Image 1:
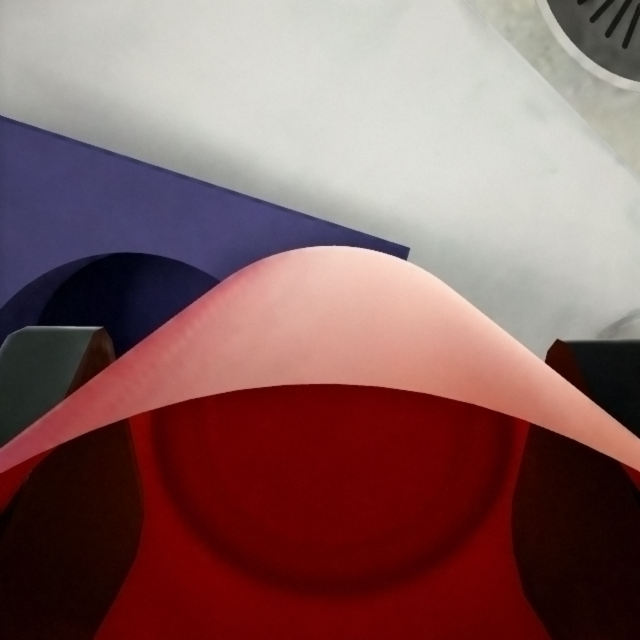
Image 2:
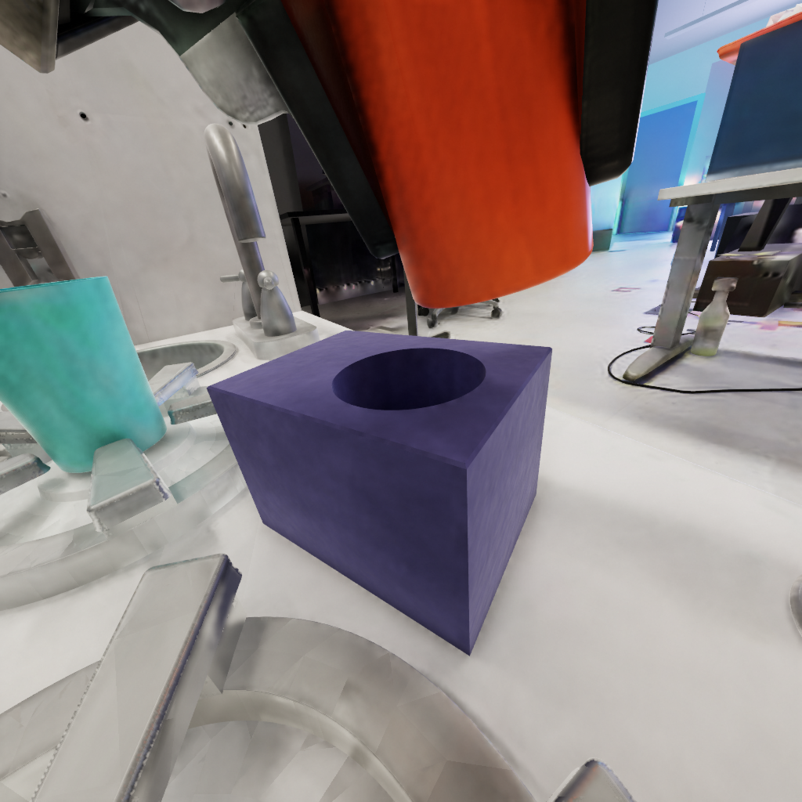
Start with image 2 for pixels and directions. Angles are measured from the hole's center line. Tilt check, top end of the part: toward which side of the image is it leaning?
Left
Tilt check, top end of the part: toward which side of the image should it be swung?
Right
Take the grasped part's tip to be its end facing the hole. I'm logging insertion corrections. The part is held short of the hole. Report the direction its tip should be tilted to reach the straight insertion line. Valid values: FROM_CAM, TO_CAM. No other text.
TO_CAM
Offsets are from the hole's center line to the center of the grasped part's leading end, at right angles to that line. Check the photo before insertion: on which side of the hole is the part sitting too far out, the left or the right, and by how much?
The right, 20 mm
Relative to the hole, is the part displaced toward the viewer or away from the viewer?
Toward the viewer
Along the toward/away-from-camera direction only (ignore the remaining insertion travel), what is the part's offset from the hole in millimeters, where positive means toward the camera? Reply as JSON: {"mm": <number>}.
{"mm": 1}
